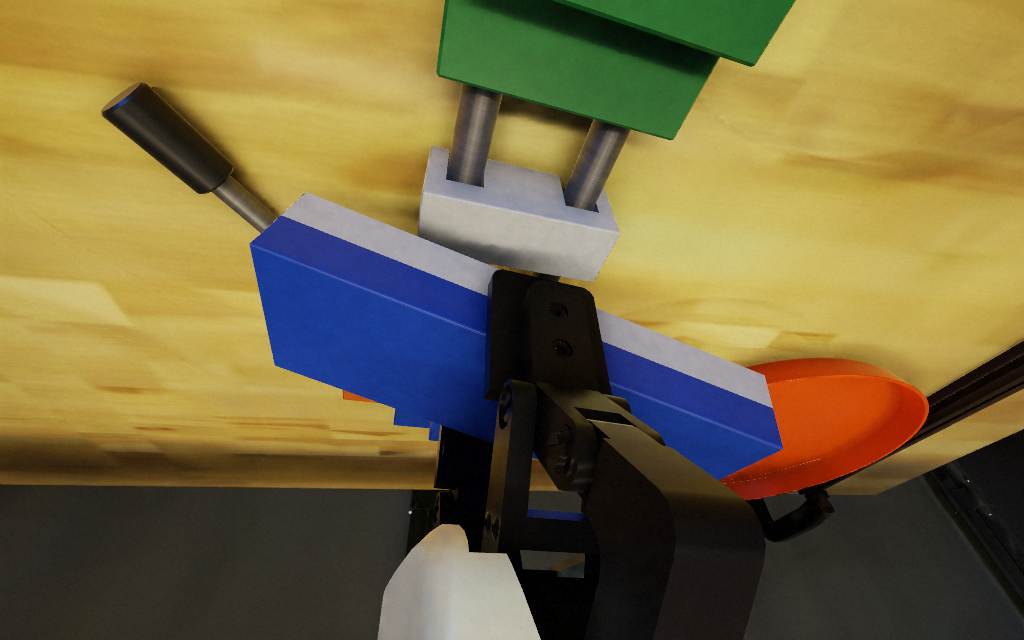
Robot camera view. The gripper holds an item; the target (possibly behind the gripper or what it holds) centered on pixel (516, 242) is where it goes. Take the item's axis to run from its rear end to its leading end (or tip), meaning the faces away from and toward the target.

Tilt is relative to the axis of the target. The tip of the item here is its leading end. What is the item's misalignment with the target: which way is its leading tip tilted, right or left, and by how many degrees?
Right, 14 degrees
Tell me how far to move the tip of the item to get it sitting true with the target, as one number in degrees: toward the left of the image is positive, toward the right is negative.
14°
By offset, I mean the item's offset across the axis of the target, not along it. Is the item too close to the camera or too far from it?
Too far
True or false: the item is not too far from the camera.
False
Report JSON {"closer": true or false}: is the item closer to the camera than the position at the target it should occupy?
{"closer": false}
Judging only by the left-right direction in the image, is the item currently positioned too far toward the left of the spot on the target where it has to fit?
Yes
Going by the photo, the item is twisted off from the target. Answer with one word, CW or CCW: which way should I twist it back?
CCW
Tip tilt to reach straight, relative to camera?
3° toward the camera.
